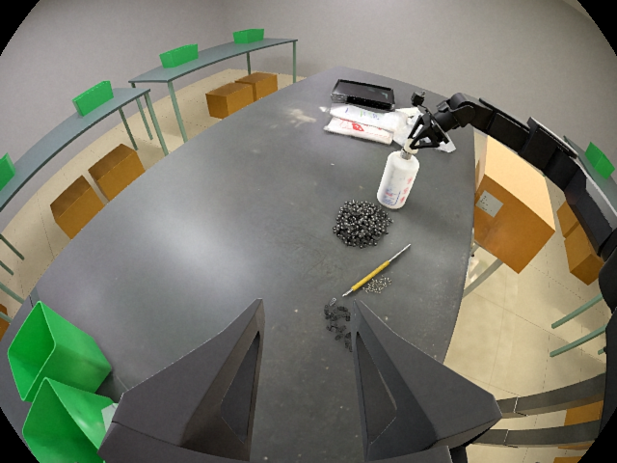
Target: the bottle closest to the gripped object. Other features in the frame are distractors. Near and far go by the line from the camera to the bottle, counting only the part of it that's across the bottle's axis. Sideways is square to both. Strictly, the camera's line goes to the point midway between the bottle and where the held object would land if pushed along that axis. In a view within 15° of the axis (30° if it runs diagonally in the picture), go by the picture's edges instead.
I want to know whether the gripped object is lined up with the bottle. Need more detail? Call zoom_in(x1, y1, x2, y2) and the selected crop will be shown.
zoom_in(370, 90, 470, 190)
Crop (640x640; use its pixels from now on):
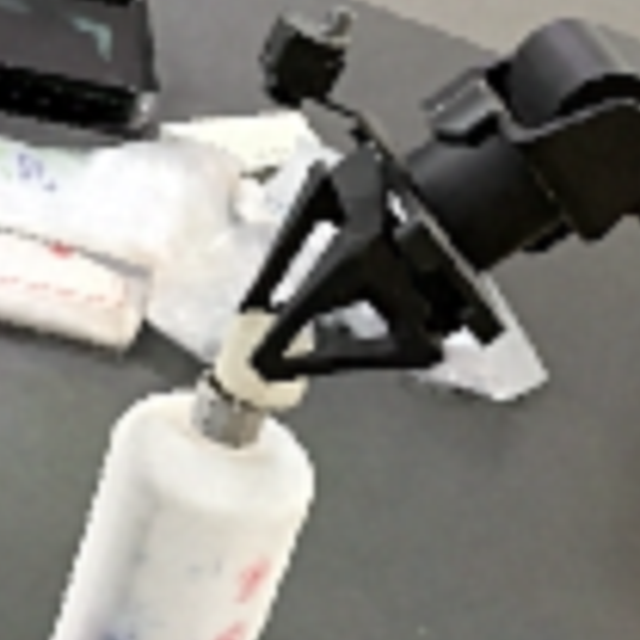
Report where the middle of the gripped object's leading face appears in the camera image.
[257, 382]
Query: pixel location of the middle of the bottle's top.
[236, 388]
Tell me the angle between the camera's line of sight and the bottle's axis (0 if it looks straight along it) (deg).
61°
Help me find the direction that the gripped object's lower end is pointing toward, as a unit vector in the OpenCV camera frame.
[-0.02, 0.59, 0.81]
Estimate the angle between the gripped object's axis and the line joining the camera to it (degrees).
60°
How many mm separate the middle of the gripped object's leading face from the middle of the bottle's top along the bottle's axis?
Hard to tell at this size: probably 0 to 50 mm. A closer look would help.
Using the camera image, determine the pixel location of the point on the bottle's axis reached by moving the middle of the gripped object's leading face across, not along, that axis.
[239, 380]
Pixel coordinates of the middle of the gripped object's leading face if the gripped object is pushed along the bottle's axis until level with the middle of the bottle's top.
[255, 390]
